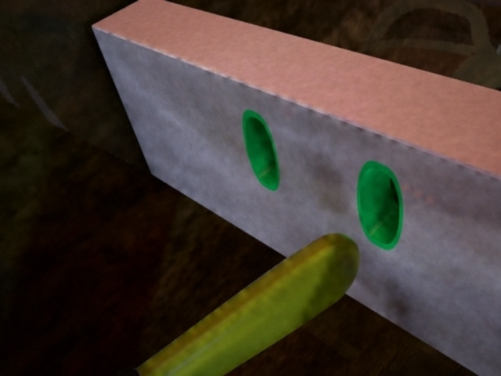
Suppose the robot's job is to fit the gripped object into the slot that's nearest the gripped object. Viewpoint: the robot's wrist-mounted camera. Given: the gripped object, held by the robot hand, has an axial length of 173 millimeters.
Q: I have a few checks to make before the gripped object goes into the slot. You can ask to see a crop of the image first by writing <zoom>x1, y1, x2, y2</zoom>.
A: <zoom>201, 76, 501, 376</zoom>
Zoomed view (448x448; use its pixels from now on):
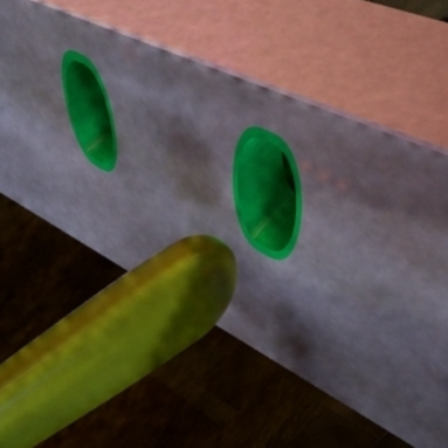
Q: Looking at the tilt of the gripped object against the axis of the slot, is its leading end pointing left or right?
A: Right
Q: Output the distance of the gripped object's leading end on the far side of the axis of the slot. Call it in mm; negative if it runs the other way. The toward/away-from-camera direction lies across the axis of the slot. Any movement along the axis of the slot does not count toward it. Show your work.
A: Leading end at (233, 261), slot at (266, 197)
Gap along the axis ≈ 9.1 mm
Pushed straight in, it lands at (264, 227)
Its miss has a component of 23.3 px farther from the camera
Scale that way ≈ 3.4 px/mm
Offset = 23.3 / 3.4 = 6.9 mm
So: 6.9
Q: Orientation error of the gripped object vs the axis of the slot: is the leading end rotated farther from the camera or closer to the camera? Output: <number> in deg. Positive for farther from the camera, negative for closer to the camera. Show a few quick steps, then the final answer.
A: If it were straight, the gripped object would be seen about 60° from end-on
It's seen about 68° from end-on
Its rear end leans 68 - 60 = 8° farther from the camera, so its leading end points closer to the camera
So: -8
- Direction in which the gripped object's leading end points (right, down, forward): [0.83, -0.48, 0.27]
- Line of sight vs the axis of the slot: 55 deg
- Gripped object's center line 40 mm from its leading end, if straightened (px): (68, 439)
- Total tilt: 14 deg
